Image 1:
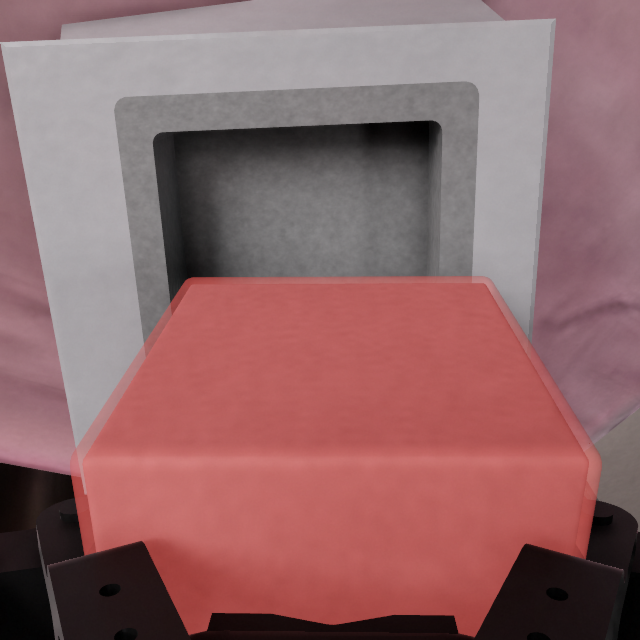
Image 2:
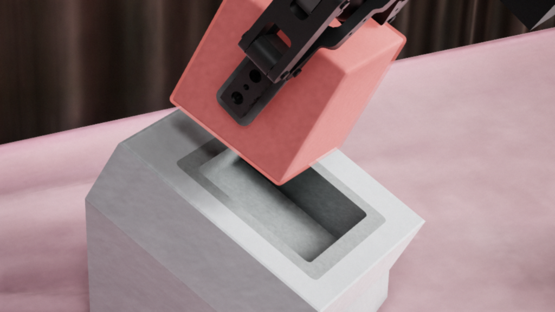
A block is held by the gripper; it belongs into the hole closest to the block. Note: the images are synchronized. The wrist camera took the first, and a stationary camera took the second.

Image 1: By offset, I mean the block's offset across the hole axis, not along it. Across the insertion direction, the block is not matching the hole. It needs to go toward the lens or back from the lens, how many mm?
Toward the lens, 28.7 mm.
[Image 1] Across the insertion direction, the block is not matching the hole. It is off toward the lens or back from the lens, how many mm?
Back from the lens, 28.7 mm.
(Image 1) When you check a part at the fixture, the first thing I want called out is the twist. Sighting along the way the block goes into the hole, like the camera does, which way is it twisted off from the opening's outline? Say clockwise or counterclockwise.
clockwise
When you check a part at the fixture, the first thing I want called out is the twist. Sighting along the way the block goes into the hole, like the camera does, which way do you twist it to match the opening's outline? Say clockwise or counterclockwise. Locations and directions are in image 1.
counterclockwise
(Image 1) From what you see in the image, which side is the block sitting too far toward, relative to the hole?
The right
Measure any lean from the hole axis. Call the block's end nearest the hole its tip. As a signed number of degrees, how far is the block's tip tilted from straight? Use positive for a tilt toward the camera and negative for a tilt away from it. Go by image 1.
+3°
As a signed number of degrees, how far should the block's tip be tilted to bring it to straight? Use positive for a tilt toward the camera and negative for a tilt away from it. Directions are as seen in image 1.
-3°
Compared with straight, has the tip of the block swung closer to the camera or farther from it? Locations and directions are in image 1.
closer
